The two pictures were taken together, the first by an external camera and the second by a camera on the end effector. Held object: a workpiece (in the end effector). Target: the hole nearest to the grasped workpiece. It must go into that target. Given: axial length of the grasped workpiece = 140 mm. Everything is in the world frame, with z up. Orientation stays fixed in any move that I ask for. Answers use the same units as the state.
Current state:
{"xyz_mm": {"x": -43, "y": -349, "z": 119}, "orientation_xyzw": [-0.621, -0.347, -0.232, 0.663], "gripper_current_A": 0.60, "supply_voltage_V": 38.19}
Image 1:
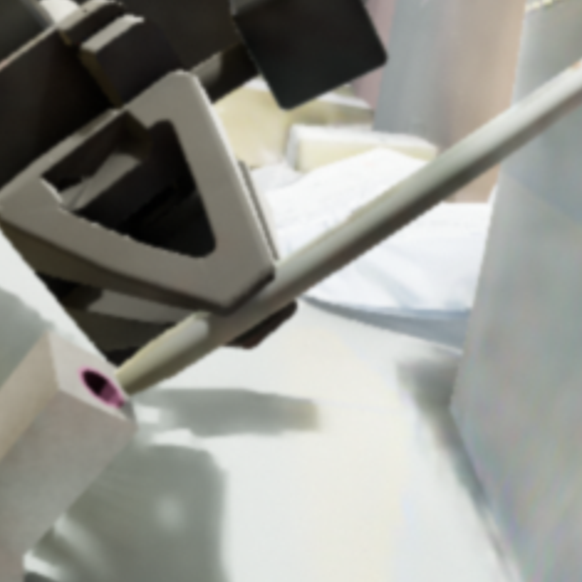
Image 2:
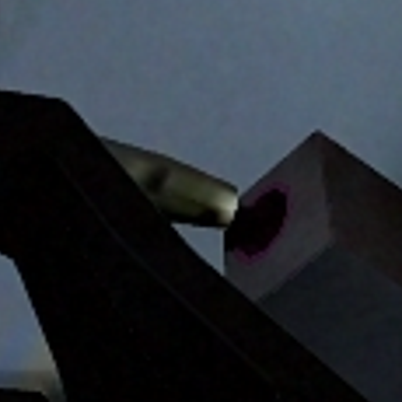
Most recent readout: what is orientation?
[-0.621, -0.347, -0.232, 0.663]
